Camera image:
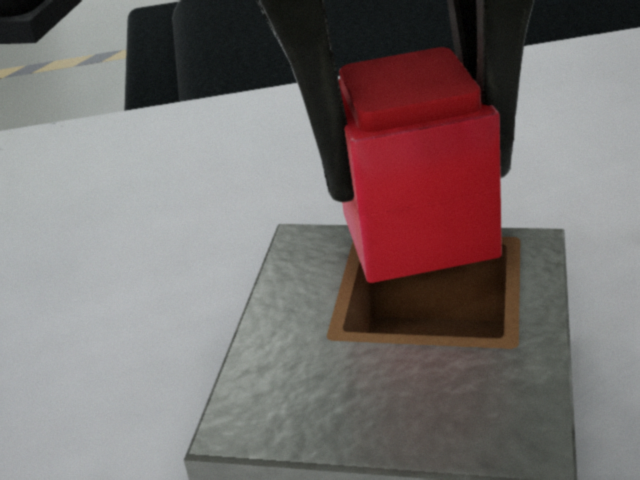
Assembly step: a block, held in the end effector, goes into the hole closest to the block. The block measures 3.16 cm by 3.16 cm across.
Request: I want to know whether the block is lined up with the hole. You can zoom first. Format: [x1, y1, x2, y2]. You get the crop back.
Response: [220, 10, 600, 390]
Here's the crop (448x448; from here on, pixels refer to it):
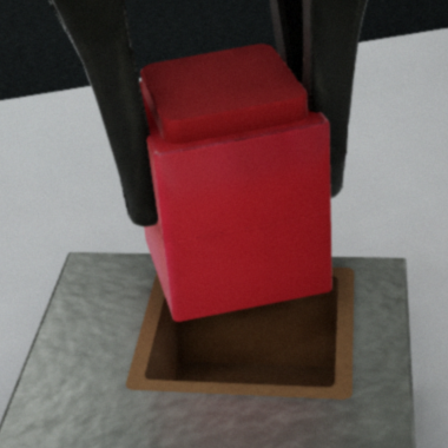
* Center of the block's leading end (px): (234, 263)
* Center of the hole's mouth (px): (245, 325)
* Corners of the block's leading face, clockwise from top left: (144, 237), (287, 210), (334, 291), (174, 323)
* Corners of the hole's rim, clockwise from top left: (170, 272), (338, 276), (334, 387), (143, 379)
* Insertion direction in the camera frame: [0.10, 0.82, 0.56]
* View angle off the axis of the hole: 52.5°
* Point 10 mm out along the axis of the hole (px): (243, 283)
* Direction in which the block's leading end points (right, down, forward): [0.12, 0.82, 0.56]
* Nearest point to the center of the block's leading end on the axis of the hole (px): (244, 300)
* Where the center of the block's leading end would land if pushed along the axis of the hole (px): (235, 286)
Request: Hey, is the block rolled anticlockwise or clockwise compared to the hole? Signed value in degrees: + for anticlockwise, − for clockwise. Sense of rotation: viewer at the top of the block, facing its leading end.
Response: 19.8
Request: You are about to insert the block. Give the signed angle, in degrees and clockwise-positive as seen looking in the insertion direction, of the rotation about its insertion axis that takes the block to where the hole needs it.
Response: +19.8°
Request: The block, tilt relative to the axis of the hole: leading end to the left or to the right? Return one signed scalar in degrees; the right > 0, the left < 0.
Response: 1.2
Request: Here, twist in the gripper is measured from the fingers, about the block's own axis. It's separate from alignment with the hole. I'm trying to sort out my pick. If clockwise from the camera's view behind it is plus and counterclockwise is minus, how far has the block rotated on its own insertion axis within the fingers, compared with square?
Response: -4.6°
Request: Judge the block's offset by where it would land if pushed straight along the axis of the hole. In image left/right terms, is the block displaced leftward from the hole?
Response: Yes
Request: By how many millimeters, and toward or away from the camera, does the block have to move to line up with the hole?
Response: 13.1 mm toward the camera.
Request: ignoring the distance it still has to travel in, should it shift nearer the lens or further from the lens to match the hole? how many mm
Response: nearer the lens, 13.1 mm
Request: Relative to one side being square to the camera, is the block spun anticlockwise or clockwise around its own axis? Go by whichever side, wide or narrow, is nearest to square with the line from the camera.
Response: Anticlockwise
